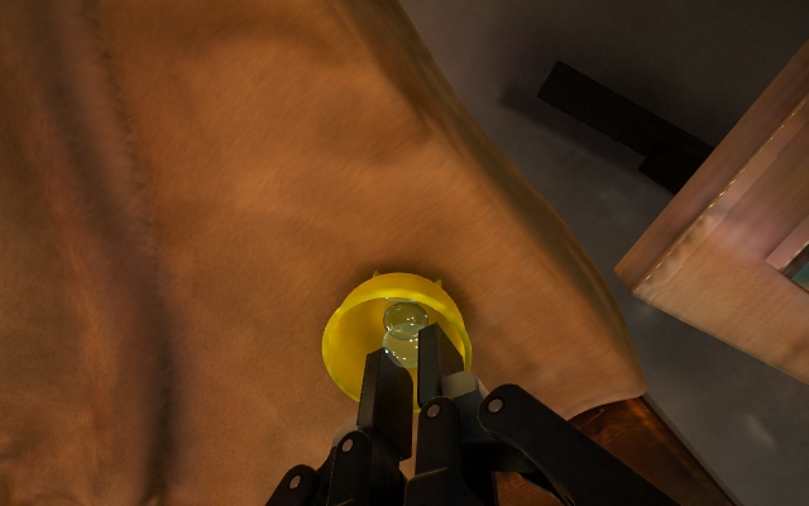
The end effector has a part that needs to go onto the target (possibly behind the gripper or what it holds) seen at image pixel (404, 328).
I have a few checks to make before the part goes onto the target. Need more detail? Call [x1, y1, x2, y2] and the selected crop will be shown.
[340, 250, 470, 380]
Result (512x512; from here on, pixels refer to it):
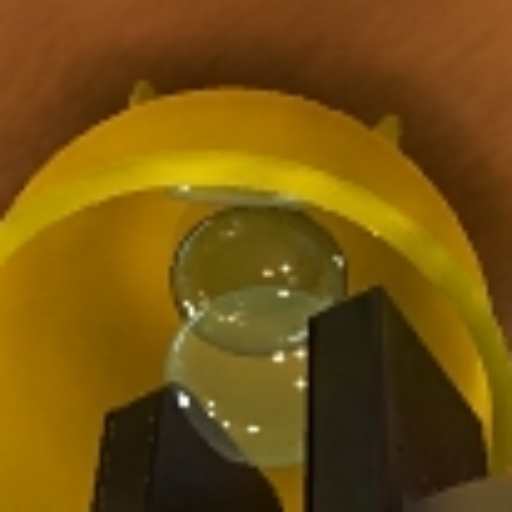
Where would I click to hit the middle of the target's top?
[253, 309]
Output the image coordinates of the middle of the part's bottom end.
[271, 360]
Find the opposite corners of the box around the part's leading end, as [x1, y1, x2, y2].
[171, 277, 372, 438]
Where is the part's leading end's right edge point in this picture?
[372, 374]
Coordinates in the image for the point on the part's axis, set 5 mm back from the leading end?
[267, 393]
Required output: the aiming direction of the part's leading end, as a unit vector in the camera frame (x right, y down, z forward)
[0.08, -0.46, 0.88]
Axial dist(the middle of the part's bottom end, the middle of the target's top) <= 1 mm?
no
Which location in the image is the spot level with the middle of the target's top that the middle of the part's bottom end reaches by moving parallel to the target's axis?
[287, 242]
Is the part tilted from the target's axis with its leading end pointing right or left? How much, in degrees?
left, 0.9°
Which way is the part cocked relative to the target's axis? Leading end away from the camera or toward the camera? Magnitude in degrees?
toward, 2.4°
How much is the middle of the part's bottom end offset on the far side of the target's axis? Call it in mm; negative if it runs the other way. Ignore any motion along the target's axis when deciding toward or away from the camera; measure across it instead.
-9.4
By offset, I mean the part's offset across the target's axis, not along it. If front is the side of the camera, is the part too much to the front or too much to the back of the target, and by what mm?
Too much to the front, 9.4 mm.
